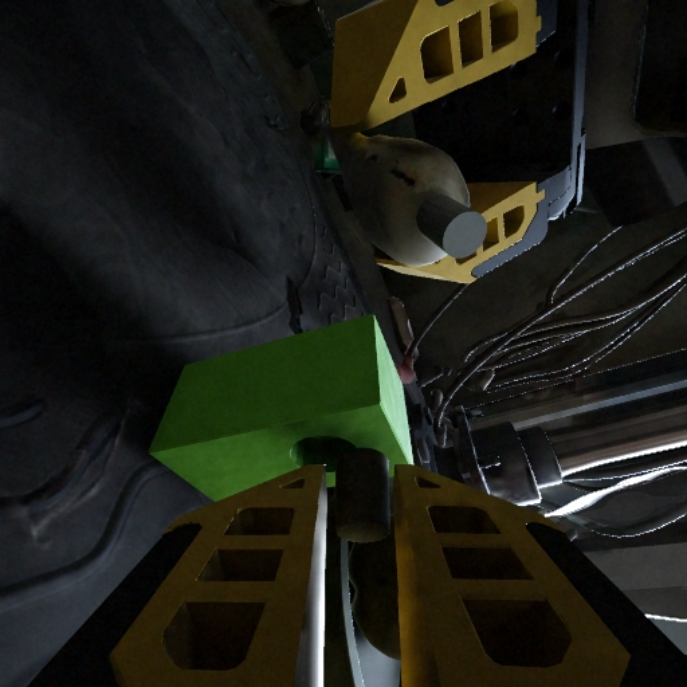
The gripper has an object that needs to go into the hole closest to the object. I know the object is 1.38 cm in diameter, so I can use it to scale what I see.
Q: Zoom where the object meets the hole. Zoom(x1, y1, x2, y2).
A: zoom(220, 360, 490, 630)
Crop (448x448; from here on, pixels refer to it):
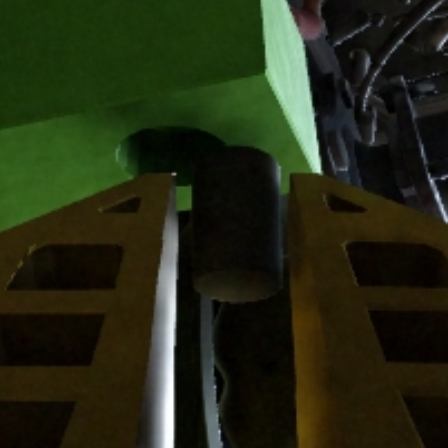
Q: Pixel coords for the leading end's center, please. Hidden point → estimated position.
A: (235, 167)
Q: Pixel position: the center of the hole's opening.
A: (173, 157)
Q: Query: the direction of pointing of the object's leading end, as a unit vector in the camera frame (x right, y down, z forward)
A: [0.02, -0.68, 0.74]
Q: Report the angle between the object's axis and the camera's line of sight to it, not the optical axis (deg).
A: 59.7
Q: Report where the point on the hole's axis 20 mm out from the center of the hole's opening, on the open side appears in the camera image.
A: (167, 285)
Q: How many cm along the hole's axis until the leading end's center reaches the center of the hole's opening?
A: 0.3 cm
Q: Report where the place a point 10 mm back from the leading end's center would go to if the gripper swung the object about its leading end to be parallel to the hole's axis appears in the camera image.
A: (237, 229)
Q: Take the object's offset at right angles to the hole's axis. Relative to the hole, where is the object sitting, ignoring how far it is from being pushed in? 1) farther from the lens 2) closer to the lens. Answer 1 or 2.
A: 2
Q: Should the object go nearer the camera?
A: No
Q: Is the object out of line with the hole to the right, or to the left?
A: right
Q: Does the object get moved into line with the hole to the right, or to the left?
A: left
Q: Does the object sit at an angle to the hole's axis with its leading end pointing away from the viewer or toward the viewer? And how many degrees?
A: 0.9 degrees away
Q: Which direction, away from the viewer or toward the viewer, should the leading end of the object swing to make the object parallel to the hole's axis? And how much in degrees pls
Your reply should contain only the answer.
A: 0.9 degrees toward
